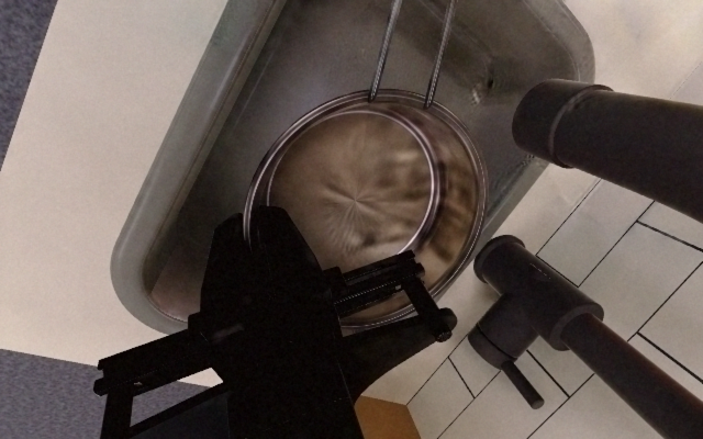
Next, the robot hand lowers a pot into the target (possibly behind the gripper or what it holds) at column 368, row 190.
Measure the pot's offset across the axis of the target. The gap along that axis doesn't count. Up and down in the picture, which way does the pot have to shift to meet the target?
Down
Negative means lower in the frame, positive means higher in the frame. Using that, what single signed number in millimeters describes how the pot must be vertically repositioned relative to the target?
-4 mm
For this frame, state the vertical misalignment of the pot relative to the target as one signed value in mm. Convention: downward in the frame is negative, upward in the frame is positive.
+4 mm
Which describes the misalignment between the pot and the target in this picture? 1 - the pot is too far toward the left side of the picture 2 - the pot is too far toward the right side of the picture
1
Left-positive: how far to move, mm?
-12 mm
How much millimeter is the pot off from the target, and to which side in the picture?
12 mm to the left
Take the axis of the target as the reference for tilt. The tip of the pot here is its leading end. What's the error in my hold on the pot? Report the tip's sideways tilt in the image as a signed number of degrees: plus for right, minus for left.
-3°
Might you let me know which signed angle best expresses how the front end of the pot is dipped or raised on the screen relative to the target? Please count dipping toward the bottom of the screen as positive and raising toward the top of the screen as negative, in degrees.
+3°
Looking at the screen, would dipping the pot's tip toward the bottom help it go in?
No
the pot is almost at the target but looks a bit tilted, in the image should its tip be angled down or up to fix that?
its tip should be angled up.
